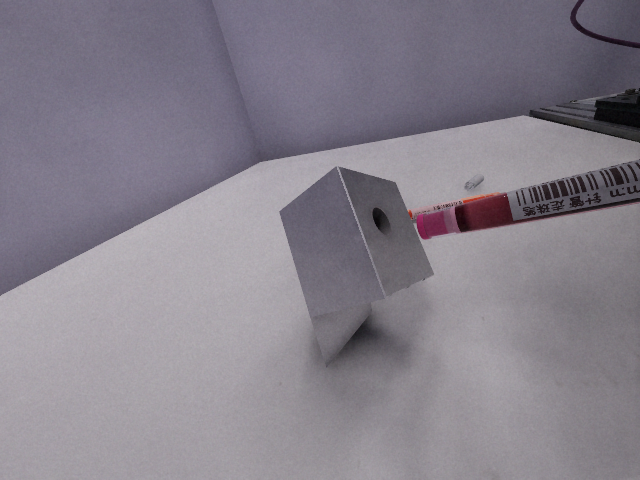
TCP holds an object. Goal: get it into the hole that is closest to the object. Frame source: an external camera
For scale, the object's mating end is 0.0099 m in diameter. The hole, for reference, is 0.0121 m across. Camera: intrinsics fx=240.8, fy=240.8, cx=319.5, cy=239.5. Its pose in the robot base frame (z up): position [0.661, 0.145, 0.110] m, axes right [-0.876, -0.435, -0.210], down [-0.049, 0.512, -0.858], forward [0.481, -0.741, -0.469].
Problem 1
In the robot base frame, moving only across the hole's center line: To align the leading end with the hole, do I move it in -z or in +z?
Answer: +z
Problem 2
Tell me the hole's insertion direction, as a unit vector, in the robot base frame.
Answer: [0.88, 0.00, -0.48]
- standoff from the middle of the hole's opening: 11.1 mm
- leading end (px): [420, 227]
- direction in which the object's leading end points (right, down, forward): [-0.76, 0.18, 0.63]
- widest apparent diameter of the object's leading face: 26 px
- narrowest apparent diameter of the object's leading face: 8 px
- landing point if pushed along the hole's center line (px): [394, 238]
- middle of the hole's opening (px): [381, 221]
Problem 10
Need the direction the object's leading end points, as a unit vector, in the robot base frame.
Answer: [0.96, -0.04, -0.29]
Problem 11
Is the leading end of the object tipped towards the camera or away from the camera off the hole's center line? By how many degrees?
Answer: towards, 2 degrees
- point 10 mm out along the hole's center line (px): [404, 209]
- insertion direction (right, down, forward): [-0.67, 0.37, 0.65]
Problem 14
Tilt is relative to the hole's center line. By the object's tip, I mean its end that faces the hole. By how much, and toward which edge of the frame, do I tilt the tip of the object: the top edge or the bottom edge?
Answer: 12° toward the bottom edge
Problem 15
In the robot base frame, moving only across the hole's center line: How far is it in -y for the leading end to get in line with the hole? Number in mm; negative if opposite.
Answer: -0.5
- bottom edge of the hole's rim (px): [388, 234]
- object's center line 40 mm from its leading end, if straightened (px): [560, 167]
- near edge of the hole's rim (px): [375, 223]
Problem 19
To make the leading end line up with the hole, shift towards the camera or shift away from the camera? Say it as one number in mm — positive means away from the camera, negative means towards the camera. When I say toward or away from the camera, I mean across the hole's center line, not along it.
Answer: -3.6
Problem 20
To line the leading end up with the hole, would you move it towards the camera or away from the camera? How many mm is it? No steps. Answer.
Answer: towards, 3.6 mm
